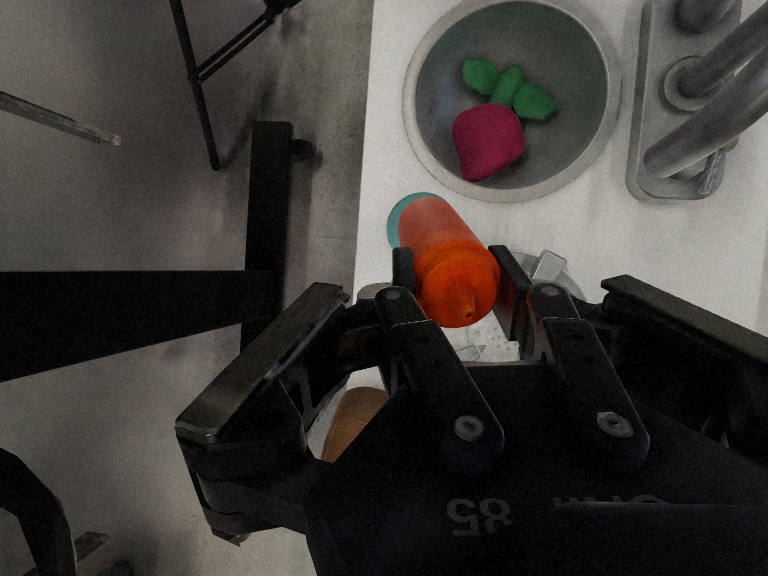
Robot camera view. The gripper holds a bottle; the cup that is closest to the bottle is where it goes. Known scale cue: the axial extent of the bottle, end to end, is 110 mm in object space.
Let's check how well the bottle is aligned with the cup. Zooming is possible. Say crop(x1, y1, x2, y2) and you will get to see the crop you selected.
crop(200, 60, 550, 410)
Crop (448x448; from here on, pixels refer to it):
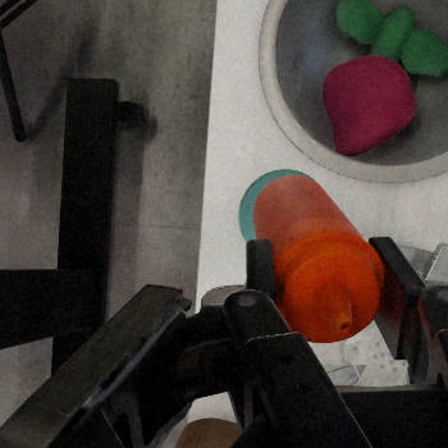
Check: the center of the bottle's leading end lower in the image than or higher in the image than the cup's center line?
lower
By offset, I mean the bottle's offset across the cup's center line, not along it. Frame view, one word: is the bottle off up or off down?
down
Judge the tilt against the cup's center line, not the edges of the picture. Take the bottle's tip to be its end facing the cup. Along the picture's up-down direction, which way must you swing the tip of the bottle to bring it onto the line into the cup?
Downward
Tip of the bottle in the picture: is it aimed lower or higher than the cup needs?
higher
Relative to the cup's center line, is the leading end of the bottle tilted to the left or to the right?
left
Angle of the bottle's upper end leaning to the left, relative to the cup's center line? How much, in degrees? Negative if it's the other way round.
-10.1
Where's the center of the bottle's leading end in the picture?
(291, 213)
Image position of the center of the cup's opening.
(283, 215)
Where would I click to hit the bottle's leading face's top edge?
(293, 174)
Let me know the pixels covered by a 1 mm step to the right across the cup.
2.0
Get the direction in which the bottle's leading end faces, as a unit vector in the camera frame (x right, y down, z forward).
[-0.02, -0.40, 0.92]
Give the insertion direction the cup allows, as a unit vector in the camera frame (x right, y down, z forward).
[0.16, -0.04, 0.99]
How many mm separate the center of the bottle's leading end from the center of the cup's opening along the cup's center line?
Can't tell exactly from nearly end-on: probably 26 to 55 mm. A side view would settle it.
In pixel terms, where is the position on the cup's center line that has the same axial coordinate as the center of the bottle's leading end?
(276, 205)
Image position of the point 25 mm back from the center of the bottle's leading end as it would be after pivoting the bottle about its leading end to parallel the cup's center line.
(287, 206)
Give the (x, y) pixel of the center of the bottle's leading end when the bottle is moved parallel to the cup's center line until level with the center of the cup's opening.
(296, 222)
